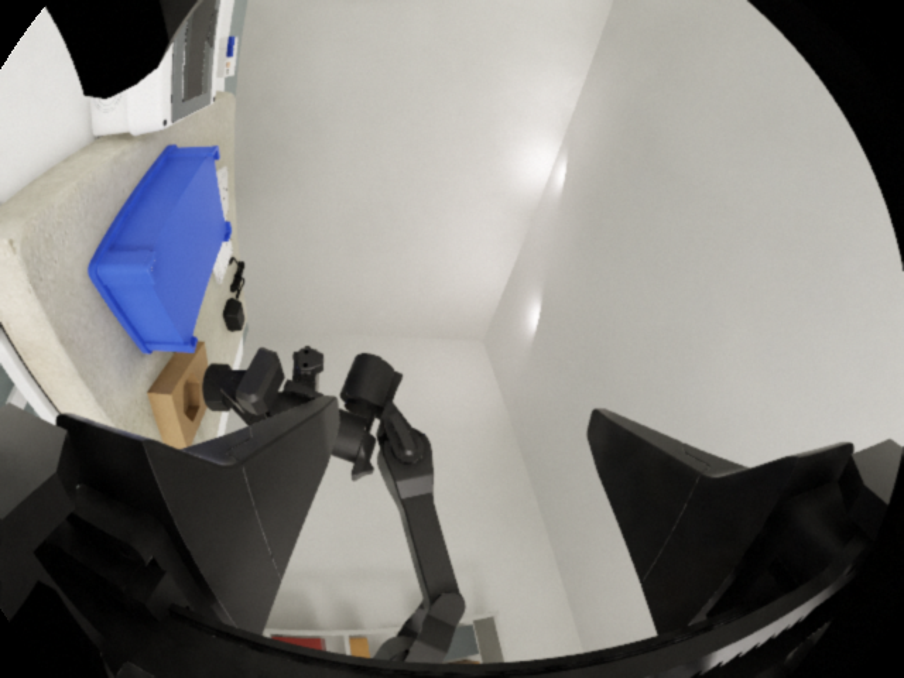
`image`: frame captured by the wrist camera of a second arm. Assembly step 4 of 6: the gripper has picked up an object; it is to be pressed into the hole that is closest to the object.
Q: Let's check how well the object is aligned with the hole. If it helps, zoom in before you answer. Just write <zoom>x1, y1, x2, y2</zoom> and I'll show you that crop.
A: <zoom>120, 310, 270, 460</zoom>
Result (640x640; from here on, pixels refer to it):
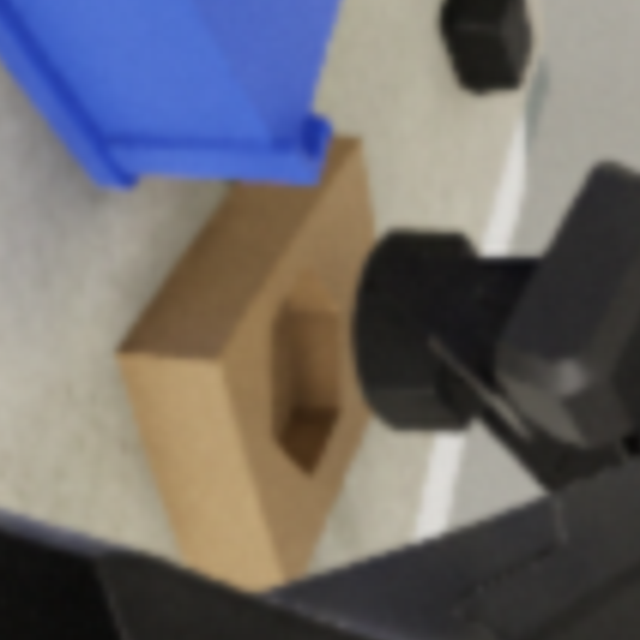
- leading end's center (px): (381, 330)
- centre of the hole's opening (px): (307, 371)
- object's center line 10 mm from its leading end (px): (411, 331)
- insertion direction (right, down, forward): [-0.95, -0.05, -0.30]
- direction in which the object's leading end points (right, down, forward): [-0.96, -0.02, -0.30]
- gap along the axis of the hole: 0.0224 m
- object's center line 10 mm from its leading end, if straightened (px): (411, 332)
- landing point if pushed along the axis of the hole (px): (317, 325)

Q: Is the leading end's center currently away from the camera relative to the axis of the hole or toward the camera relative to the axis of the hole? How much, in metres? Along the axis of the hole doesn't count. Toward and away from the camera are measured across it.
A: Hard to tell from this view: somewhere between 0.0080 m toward and 0.0130 m away. I'd look again from closer, or from another side.
